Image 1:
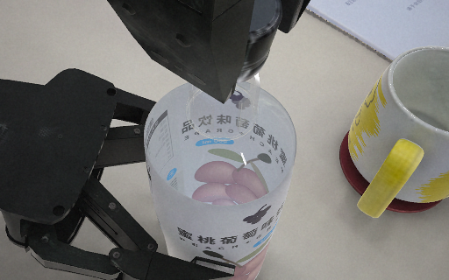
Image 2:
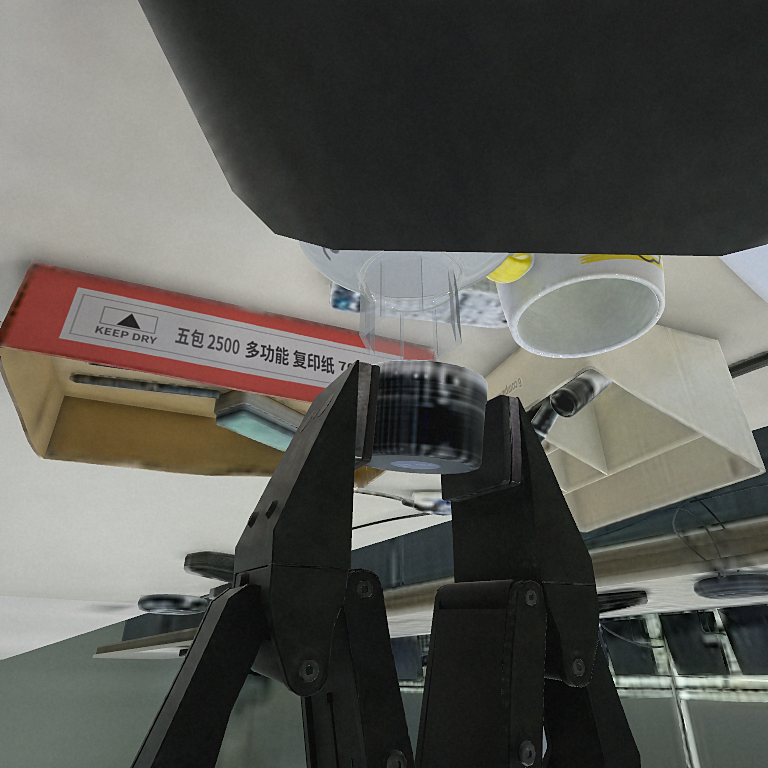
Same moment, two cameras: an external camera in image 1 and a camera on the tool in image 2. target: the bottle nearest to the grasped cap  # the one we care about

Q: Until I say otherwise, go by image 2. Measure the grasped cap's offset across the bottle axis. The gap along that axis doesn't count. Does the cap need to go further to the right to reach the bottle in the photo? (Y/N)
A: N
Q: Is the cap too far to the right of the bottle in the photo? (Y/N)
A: Y
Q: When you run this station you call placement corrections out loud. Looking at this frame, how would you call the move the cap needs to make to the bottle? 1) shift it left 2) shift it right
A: 1
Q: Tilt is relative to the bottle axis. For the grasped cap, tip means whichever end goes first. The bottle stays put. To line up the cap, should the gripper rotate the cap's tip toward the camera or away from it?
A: Rotate the tip 11° away from the camera.
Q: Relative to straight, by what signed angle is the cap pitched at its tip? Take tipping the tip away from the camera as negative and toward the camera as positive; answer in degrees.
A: +11°
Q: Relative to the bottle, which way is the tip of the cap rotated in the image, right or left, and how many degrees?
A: Right, 5 degrees
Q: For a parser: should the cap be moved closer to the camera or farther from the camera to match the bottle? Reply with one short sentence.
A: It should be moved farther from the camera.
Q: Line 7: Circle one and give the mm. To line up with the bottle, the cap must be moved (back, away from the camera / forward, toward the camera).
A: Back, away from the camera, 1.9 mm
